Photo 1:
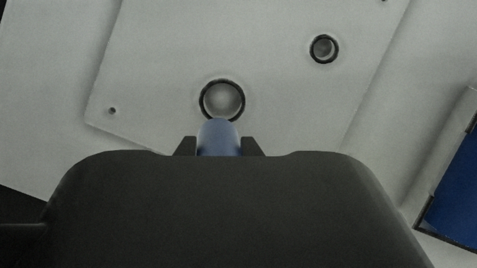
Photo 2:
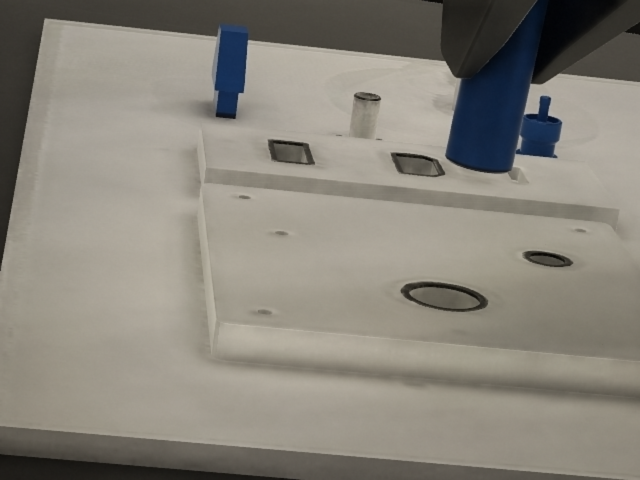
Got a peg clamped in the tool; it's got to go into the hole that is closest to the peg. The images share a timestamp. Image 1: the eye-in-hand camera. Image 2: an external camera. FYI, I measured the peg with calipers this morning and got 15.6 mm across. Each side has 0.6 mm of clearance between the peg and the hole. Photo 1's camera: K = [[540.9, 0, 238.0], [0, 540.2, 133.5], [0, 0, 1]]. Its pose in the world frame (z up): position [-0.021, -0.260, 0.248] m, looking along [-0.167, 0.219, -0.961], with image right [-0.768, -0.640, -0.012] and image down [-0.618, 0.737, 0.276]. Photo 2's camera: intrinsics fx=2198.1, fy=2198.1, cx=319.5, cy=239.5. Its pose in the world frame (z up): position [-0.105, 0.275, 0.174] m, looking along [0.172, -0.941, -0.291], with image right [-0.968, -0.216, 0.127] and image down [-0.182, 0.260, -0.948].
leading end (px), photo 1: (217, 136)
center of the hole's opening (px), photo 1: (222, 102)
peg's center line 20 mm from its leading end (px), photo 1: (218, 153)
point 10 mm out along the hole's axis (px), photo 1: (221, 107)
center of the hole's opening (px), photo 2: (444, 296)
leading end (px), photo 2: (478, 164)
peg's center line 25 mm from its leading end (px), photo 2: (500, 57)
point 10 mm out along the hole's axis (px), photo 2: (450, 256)
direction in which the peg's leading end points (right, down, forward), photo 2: [-0.18, 0.95, 0.27]
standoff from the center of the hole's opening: 3.42 cm
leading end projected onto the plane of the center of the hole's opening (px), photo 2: (456, 305)
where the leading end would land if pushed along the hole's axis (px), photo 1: (221, 115)
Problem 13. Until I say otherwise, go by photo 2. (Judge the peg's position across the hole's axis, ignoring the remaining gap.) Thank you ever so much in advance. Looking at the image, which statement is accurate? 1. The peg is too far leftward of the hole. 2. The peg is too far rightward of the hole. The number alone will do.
2
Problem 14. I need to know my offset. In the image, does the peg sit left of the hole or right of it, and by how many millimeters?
Right of it, 3.0 mm
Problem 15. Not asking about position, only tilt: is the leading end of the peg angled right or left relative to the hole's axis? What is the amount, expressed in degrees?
left, 3°
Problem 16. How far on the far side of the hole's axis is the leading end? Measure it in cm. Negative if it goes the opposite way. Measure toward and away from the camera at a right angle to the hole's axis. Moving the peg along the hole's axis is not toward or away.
-0.53
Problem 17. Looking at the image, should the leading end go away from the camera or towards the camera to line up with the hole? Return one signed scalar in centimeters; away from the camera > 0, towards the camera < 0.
0.53
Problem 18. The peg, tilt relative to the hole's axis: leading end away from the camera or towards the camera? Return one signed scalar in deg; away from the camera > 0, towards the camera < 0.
-1
